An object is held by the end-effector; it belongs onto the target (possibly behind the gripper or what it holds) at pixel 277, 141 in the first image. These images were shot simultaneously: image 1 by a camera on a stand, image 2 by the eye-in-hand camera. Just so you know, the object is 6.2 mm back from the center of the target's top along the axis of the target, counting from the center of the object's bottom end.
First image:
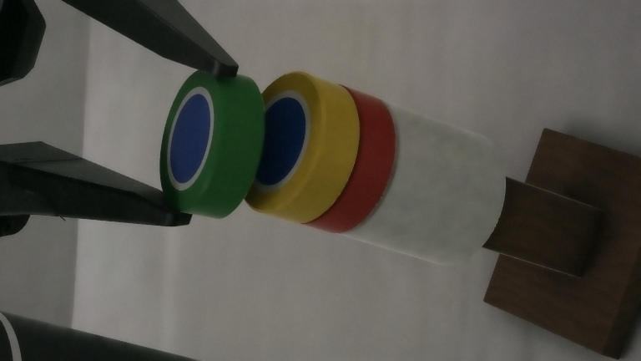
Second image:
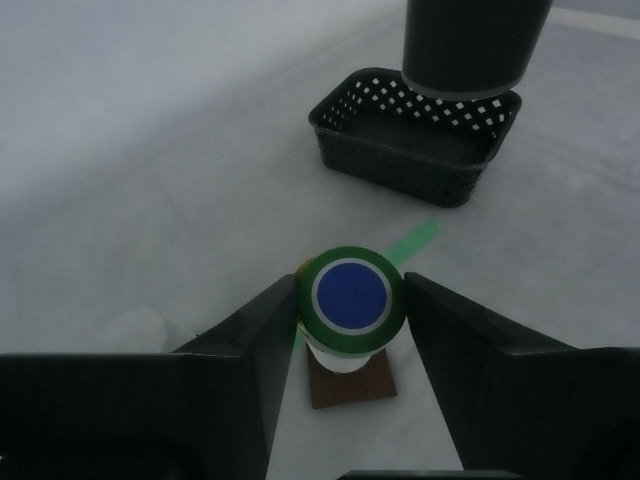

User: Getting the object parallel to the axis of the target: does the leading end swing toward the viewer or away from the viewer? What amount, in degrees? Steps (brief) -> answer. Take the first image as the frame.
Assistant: Leading end at (232, 147)
10 mm back along its center line: (199, 140)
If it were straight, that would be at (202, 138)
The difference has a component of 2.1 px away from the viewer
At about 1.85 px/mm, that's 2.1 / 1.85 = 1.1 mm
Its tail end leans asin(1.1 / 10) = 6° that way, so its leading end points toward the viewer
Answer: Away, 6°
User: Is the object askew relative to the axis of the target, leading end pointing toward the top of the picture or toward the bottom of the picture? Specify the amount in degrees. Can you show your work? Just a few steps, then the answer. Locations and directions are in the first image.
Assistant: Leading end at (232, 147)
10 mm back along its center line: (199, 140)
If it were straight, that would be at (202, 138)
The difference has a component of 3.2 px toward the bottom of the picture
At about 3.65 px/mm, that's 3.2 / 3.65 = 0.9 mm
Its tail end leans asin(0.9 / 10) = 5° that way, so its leading end points toward the top of the picture
Answer: Up, 5°
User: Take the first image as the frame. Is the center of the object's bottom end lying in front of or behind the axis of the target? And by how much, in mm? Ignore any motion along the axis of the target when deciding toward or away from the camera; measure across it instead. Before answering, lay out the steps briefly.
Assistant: The first image: leading end at (232, 147), target at (277, 141)
The second image: leading end at (349, 305), target at (331, 289)
Let g be the gap along the axis, d the offset away from the first image's camera, and s the offset downward in the first image
s ≈ 5.6 mm
In the first image it looks 11.5 mm out along the axis: 0.84 g + 0.54 d = 11.5
In the second image it looks -7.6 mm out along the axis: 0.45 g - 0.89 d - 0.01 s = -7.6
Solving: g = 6.2 mm, d = 11.6 mm
Answer: Behind, 11.6 mm
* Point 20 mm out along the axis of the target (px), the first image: (218, 121)
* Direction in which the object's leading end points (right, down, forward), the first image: [0.87, 0.18, 0.46]
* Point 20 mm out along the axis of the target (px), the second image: (326, 266)
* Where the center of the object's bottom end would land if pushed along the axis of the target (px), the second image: (350, 311)
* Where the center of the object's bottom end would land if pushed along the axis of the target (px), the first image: (250, 153)
